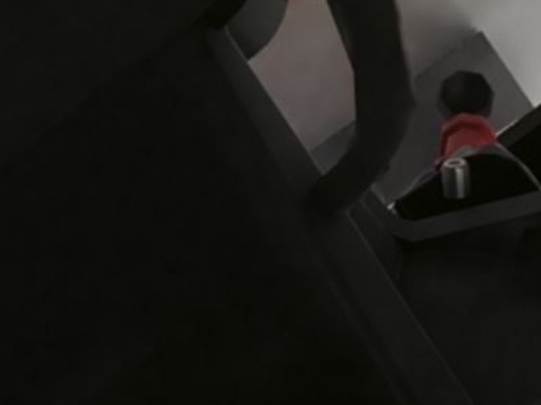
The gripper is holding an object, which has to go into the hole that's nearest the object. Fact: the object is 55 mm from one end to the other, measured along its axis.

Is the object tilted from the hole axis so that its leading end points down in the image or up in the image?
Up
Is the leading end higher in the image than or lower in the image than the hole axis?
Lower
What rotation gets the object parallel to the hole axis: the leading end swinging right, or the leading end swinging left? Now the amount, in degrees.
Left, 1.0°
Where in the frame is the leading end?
(467, 139)
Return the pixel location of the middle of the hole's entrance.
(464, 99)
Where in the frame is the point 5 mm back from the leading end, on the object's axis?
(467, 143)
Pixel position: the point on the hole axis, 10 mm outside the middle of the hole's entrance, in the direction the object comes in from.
(464, 102)
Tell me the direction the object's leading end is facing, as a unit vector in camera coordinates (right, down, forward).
[0.09, -0.33, 0.94]
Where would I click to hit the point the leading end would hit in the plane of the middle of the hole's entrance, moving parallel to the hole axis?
(468, 131)
